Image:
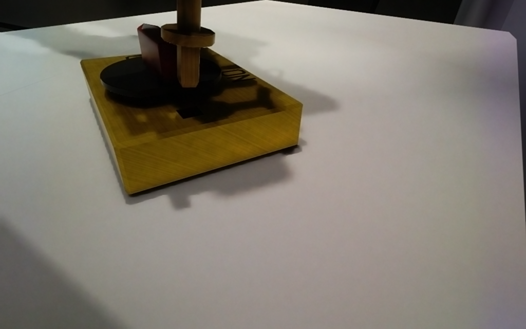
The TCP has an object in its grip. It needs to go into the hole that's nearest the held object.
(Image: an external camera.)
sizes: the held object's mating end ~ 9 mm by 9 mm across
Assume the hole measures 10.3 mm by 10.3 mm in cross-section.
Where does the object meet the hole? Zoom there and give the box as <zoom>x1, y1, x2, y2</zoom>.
<zoom>120, 0, 270, 150</zoom>
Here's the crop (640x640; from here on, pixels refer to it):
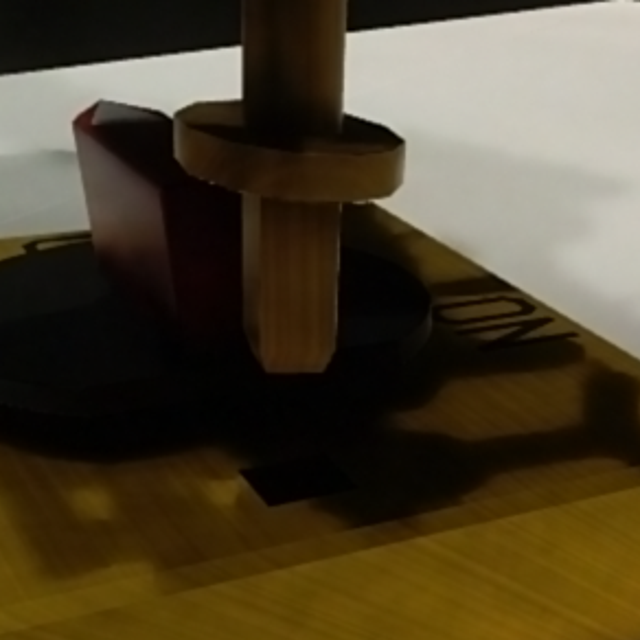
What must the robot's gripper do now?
Tilt the object's rear end 6° to the left, pivoting on its leading end. Twist it 6° anticlockwise, as seen from its rear end. Then slide it straight in.
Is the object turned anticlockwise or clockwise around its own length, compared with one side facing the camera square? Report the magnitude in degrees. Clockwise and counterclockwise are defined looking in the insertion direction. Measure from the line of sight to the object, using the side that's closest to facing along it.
15° anticlockwise
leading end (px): (288, 363)
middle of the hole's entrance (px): (297, 479)
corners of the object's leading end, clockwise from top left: (247, 351), (312, 350), (330, 374), (263, 376)
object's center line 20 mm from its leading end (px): (291, 191)
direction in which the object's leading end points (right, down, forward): [-0.15, 0.82, 0.55]
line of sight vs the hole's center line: 65°
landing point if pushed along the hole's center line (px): (300, 479)
